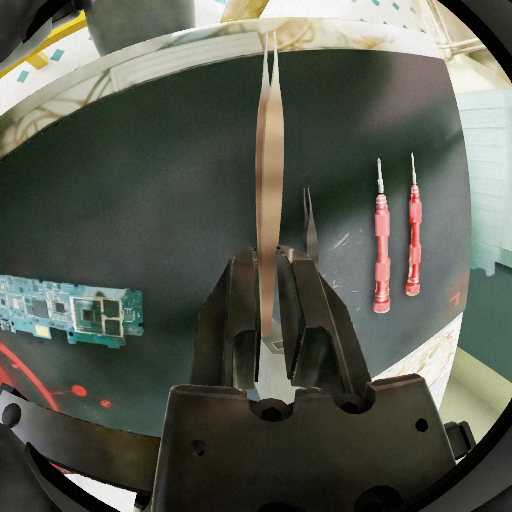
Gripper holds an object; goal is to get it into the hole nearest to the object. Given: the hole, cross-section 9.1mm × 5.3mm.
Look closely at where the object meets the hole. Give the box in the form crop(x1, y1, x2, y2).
crop(230, 270, 330, 370)
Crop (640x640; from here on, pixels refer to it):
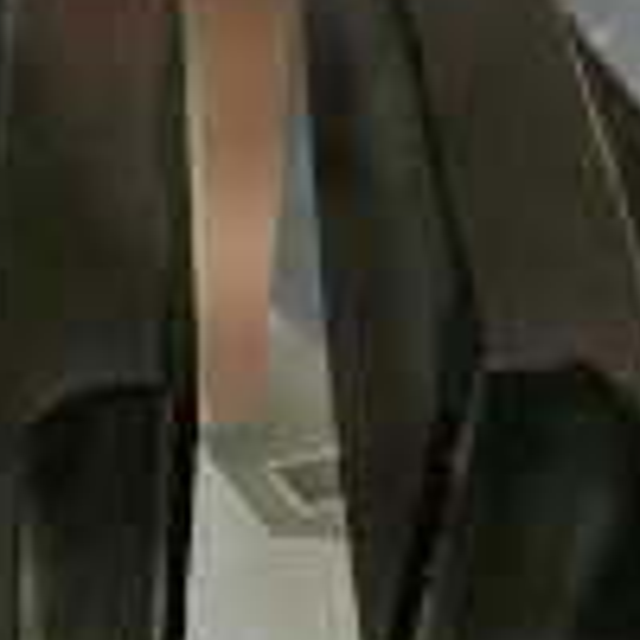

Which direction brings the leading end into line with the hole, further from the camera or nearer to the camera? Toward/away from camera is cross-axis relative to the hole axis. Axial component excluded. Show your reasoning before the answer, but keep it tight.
Leading end at (223, 417), hole at (347, 472)
Gap along the axis ≈ 1.7 mm
Pushed straight in, it lands at (223, 436)
Its miss has a component of 31.4 px further from the camera
Scale that way ≈ 7.67 px/mm
Offset = 31.4 / 7.67 = 4.1 mm
Answer: nearer

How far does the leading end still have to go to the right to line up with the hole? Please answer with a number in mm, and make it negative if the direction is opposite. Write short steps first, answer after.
Leading end at (223, 417), hole at (347, 472)
Gap along the axis ≈ 1.7 mm
Pushed straight in, it lands at (223, 436)
Its miss has a component of 125.3 px to the left
Scale that way ≈ 13.83 px/mm
Offset = 125.3 / 13.83 = 9.1 mm
Answer: 9.1

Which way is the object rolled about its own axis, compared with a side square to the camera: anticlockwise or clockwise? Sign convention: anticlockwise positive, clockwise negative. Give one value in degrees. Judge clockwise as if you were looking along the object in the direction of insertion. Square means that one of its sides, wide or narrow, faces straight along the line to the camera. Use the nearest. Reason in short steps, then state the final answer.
Across its leading end, its midline runs from (201, 424) to (245, 411)
Square to the camera, that would run from (198, 416) to (249, 418)
So it's rolled about 32° anticlockwise
Answer: 32

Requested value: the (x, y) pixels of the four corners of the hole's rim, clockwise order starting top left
(273, 467), (385, 439), (421, 476), (306, 507)

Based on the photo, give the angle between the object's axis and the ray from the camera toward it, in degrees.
58

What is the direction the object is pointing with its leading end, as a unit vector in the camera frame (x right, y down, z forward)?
[-0.01, 0.97, 0.26]
